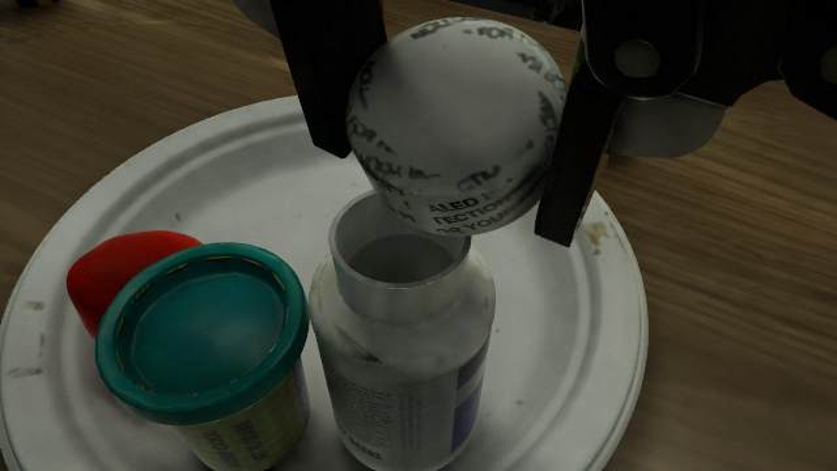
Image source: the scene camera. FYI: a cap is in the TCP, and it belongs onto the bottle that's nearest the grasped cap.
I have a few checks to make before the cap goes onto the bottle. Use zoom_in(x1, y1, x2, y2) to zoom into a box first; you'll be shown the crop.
zoom_in(210, 0, 660, 450)
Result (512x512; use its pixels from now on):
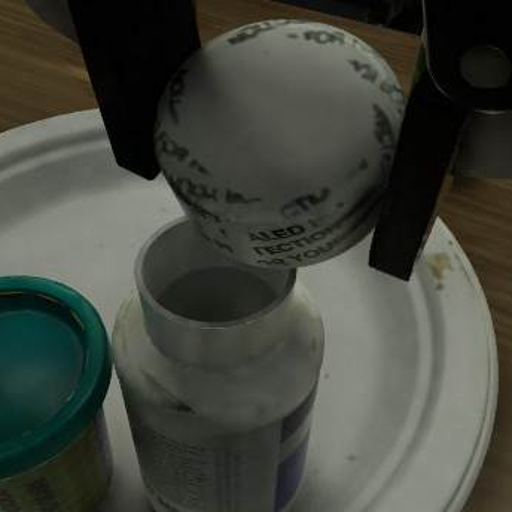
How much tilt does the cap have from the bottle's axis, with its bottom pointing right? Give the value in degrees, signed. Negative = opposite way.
7.8
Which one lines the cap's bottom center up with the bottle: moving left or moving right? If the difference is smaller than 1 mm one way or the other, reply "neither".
Left
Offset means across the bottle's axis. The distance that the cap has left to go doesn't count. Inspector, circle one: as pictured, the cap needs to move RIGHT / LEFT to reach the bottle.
Left
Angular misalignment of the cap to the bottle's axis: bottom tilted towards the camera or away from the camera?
Away
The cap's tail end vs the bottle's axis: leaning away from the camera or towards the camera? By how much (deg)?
Towards, 20.3°
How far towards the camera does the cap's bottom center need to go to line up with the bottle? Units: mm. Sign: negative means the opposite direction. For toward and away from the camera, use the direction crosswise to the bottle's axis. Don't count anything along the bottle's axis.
6.5
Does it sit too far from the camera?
Yes.
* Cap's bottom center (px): x=285, y=172
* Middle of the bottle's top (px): x=215, y=263
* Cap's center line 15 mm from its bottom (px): x=278, y=122
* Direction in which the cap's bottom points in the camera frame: [0.14, 0.39, 0.91]
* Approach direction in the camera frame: [0.00, 0.69, 0.73]
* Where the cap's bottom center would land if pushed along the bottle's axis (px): x=281, y=241
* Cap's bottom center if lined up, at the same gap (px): x=213, y=194
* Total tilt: 21.7°
